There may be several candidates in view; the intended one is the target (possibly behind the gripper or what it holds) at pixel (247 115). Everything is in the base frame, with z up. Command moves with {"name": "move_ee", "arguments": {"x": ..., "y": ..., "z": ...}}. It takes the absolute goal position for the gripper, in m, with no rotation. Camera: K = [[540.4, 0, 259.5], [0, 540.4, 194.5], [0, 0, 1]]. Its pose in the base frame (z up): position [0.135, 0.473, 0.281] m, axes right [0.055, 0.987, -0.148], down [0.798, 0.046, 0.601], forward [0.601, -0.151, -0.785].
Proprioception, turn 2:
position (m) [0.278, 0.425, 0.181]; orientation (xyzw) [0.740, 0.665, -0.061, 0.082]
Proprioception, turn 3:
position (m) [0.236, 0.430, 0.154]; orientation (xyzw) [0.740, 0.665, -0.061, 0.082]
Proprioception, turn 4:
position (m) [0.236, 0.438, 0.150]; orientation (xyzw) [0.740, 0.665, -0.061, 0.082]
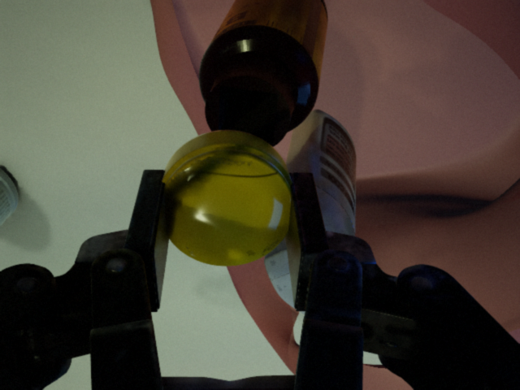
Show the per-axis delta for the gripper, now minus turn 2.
[-0.042, 0.013, -0.031]

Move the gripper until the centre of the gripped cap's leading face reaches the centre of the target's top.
{"name": "move_ee", "arguments": {"x": 0.232, "y": 0.438, "z": 0.110}}

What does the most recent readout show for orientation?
[0.740, 0.665, -0.061, 0.082]
